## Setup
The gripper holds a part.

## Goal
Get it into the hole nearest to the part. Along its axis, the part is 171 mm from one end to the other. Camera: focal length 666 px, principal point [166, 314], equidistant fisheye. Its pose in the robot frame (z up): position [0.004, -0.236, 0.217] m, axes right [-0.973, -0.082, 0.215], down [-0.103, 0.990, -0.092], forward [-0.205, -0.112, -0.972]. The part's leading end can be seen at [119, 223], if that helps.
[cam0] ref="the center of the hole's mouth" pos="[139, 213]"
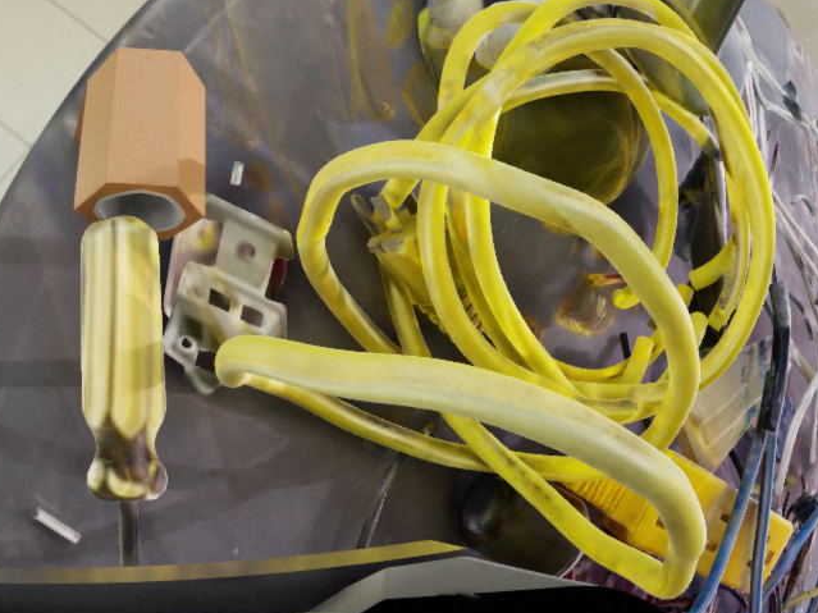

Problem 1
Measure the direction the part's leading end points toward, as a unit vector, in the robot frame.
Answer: [0.08, -0.97, -0.23]

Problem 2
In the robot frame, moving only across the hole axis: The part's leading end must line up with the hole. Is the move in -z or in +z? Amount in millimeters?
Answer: +z, 0.8 mm

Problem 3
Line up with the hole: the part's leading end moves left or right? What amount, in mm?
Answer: right, 4.7 mm

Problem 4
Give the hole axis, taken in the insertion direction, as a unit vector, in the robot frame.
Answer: [0.00, -0.97, -0.24]

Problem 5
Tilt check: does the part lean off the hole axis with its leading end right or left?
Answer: left

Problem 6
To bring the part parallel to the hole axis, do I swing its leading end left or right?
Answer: right

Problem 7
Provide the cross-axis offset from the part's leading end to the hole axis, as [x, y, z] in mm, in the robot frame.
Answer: [-4.7, -0.2, 0.8]

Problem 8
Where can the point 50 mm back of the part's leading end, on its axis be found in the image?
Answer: [125, 431]

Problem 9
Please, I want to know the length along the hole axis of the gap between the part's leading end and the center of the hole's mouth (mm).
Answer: 3.0 mm

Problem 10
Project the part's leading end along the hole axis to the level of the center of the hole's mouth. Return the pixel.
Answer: [119, 212]

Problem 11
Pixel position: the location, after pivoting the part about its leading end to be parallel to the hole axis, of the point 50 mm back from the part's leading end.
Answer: [107, 430]

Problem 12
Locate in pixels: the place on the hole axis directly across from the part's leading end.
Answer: [138, 224]
